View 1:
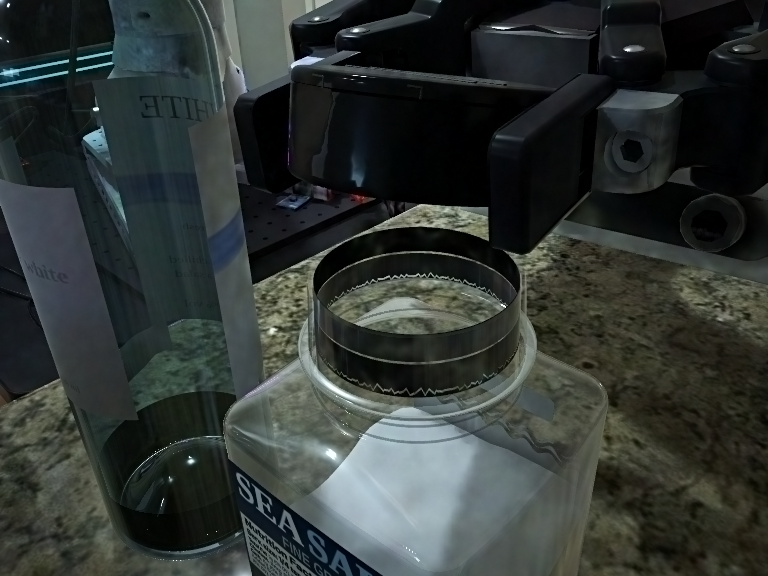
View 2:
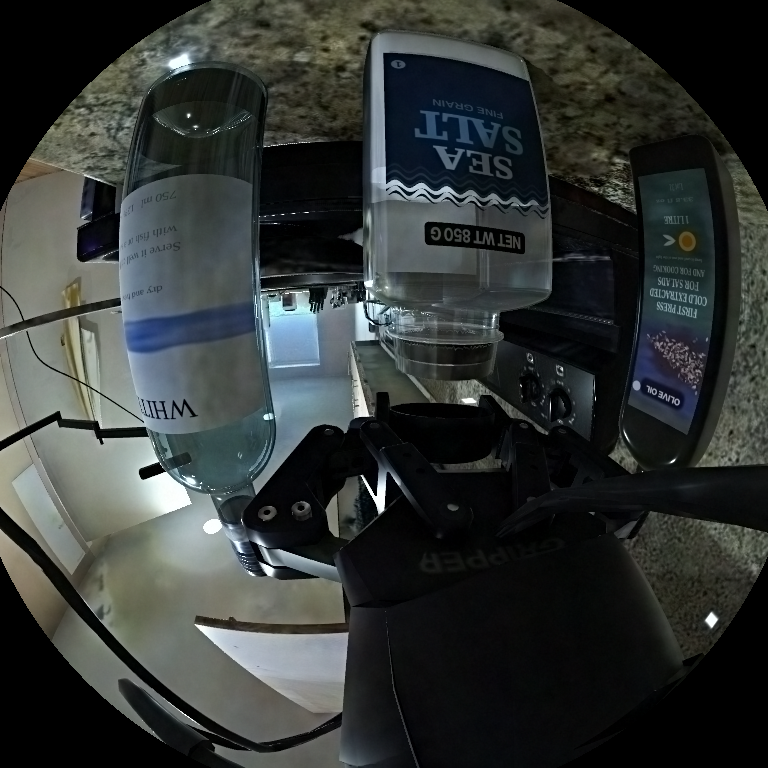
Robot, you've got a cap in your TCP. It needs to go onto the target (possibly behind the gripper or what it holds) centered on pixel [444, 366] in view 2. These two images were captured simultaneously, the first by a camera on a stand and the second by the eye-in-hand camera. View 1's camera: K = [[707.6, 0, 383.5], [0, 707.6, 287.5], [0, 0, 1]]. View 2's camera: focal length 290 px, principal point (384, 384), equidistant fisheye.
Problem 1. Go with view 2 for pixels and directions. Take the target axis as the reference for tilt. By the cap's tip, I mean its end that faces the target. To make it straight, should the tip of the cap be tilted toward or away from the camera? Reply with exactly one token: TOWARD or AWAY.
TOWARD
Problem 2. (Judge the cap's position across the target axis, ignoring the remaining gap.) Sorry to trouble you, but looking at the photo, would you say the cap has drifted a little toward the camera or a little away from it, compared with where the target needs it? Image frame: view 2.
toward
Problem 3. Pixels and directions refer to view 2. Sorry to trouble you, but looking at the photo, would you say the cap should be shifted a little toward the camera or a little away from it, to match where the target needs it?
away
